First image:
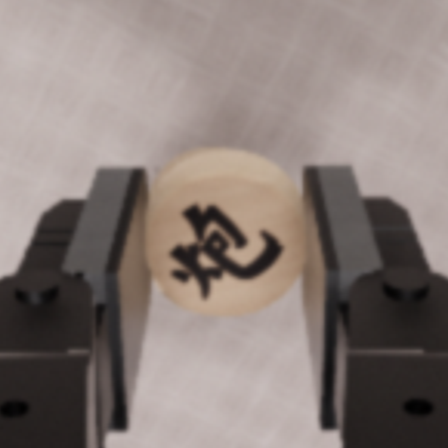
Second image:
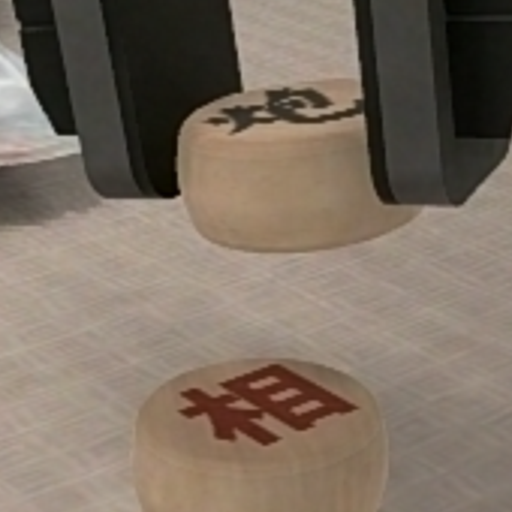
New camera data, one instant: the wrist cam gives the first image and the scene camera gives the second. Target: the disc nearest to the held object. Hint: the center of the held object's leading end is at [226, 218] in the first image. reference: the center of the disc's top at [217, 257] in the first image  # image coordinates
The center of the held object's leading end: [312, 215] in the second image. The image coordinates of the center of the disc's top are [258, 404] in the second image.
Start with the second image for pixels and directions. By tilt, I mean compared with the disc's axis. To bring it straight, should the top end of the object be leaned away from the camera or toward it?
Lean it 2 degrees toward the camera.

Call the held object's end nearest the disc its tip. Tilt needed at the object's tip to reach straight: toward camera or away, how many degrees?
Away, 2°

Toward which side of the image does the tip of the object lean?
Right

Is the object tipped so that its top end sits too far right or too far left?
left

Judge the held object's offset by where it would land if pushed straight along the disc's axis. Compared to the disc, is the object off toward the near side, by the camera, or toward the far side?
Toward the far side, 11.9 mm.

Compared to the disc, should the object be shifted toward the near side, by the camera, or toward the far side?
Toward the near side, 11.9 mm.
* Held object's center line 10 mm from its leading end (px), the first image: [226, 246]
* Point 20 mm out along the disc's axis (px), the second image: [250, 205]
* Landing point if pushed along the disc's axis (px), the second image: [314, 349]
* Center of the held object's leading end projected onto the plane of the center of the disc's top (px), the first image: [218, 184]
